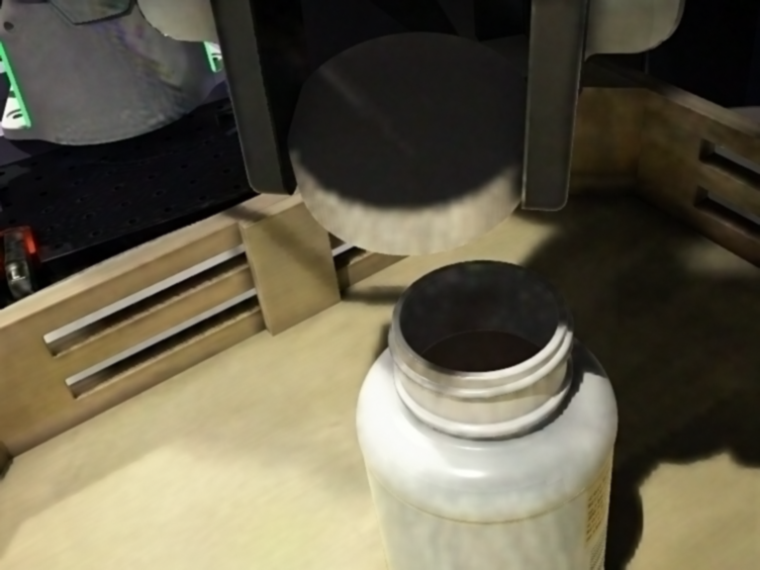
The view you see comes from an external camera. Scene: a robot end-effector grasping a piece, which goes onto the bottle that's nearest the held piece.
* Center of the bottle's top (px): [478, 314]
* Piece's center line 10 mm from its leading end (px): [409, 118]
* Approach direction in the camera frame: [0.12, 0.76, 0.64]
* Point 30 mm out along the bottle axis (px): [470, 190]
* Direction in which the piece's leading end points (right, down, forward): [0.11, 0.56, 0.82]
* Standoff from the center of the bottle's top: 38.3 mm
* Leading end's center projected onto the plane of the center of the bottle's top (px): [431, 322]
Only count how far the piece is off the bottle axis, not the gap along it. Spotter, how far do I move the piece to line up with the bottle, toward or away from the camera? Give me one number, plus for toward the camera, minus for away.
-1.4 mm
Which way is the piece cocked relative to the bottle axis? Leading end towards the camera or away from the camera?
Away
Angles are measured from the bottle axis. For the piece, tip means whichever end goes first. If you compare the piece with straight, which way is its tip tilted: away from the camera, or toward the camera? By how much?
Away from the camera, 15.5 degrees
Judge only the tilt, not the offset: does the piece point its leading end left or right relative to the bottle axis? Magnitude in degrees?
Left, 0.5°
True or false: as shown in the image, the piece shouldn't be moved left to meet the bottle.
True
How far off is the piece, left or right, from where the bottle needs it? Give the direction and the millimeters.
9.4 mm left
